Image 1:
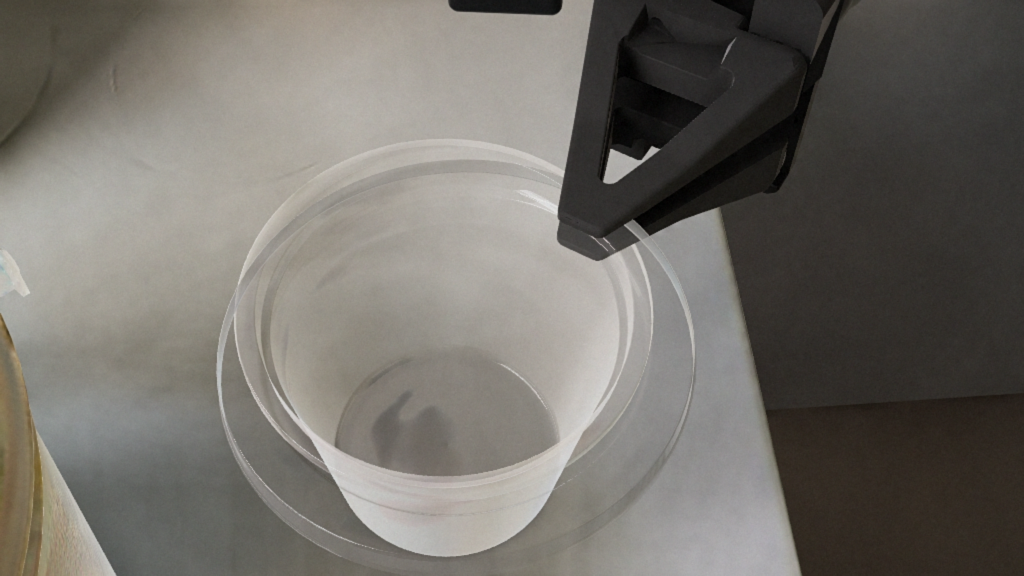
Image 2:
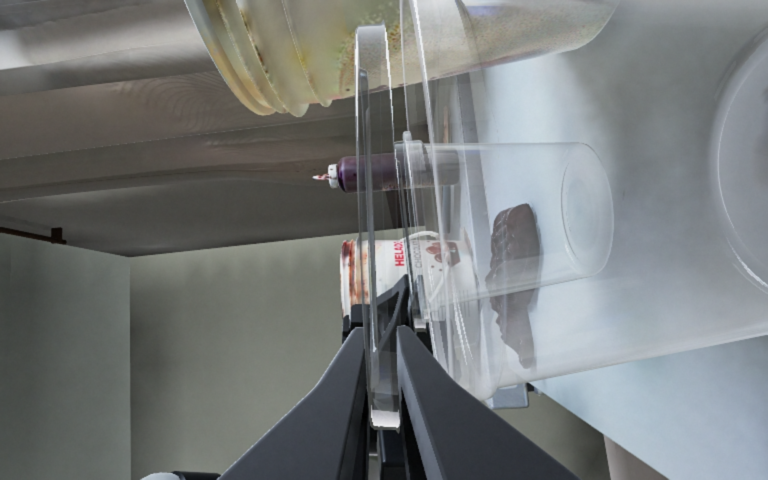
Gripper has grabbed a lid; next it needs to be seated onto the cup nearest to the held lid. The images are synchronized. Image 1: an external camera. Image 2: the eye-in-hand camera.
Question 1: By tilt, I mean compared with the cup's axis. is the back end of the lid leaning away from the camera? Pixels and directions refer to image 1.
yes

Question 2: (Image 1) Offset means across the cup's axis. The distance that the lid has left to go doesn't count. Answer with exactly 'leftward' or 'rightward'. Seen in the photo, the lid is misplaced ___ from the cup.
rightward

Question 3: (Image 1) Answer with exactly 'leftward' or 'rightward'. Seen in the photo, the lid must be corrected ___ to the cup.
leftward

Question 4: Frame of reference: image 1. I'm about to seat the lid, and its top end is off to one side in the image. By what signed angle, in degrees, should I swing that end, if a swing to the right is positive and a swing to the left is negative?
4°

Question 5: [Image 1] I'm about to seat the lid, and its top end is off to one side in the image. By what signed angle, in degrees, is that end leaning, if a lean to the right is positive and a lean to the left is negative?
-4°

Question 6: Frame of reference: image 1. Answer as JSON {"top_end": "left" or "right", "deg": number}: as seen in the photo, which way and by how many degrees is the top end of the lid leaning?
{"top_end": "left", "deg": 4}

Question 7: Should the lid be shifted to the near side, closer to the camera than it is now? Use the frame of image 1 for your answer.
No
